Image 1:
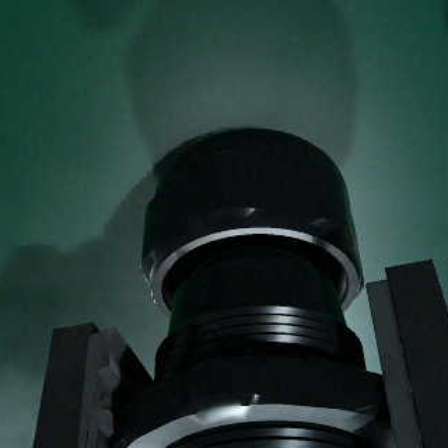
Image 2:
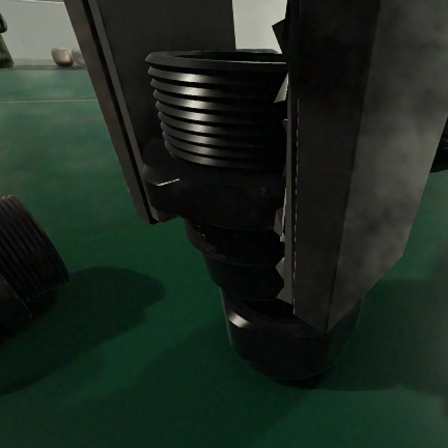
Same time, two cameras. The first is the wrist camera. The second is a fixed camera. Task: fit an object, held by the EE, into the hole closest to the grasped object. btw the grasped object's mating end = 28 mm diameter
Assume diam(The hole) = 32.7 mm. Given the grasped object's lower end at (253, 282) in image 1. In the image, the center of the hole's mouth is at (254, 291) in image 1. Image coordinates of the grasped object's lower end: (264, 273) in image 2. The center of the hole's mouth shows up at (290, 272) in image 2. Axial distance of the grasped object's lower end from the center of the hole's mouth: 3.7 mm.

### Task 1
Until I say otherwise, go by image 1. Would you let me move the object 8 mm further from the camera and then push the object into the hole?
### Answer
Yes. It's already straight, so go ahead.
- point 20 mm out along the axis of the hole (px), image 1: (260, 394)
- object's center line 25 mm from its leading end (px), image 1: (262, 423)
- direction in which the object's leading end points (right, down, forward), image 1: [-0.01, -0.75, 0.66]
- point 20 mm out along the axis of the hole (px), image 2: (292, 206)
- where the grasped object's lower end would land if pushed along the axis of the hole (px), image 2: (265, 284)
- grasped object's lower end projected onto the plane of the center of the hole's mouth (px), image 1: (252, 264)
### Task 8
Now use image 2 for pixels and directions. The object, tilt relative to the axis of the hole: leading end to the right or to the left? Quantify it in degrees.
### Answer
0 deg
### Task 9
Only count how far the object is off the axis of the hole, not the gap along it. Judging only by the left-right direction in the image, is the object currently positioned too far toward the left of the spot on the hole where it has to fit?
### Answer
Yes
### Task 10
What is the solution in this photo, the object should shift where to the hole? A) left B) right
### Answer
B
